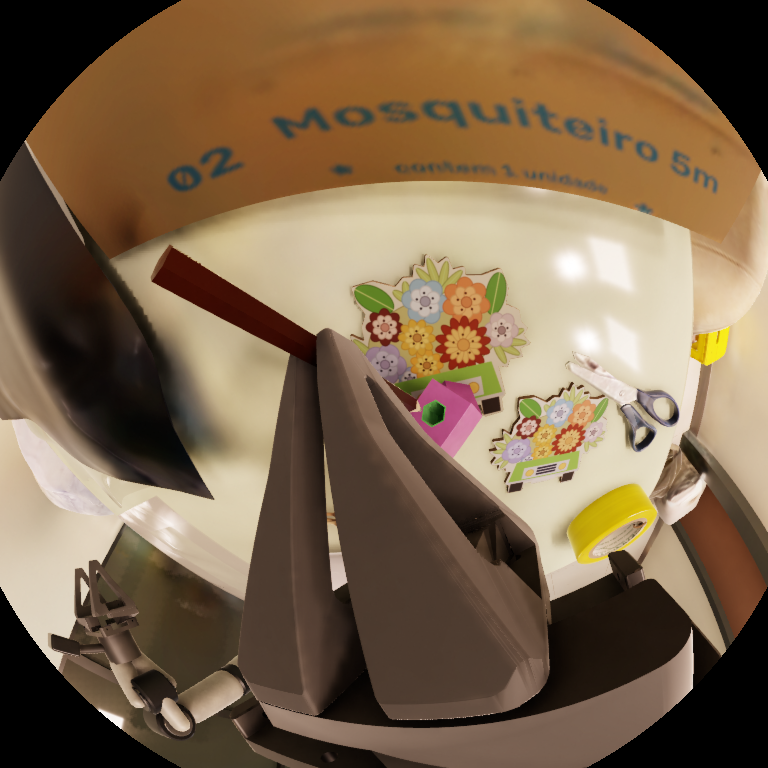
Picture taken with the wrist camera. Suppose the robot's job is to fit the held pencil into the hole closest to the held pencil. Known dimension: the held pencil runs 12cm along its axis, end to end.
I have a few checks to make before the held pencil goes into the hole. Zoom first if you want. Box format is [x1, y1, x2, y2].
[400, 360, 500, 460]
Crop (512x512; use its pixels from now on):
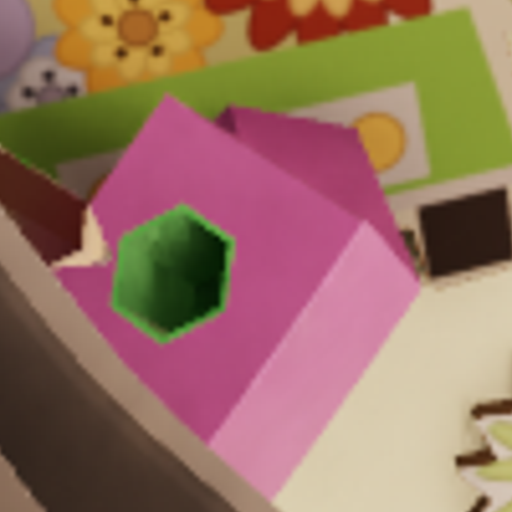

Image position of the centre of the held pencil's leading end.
(108, 258)

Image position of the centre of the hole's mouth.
(172, 273)

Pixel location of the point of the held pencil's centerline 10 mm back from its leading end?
(68, 235)

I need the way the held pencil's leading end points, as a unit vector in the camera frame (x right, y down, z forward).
[0.46, 0.27, 0.85]

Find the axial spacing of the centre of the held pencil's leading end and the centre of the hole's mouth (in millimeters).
4.7 mm

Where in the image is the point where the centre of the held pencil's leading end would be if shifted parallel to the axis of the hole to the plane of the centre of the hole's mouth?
(126, 269)

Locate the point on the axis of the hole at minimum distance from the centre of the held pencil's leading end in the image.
(155, 262)

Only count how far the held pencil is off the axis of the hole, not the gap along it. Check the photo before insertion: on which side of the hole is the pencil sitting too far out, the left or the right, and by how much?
The left, 4.5 mm

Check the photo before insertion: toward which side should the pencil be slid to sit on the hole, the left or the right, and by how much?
The right, 4.5 mm

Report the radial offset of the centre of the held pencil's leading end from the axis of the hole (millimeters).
4.6 mm
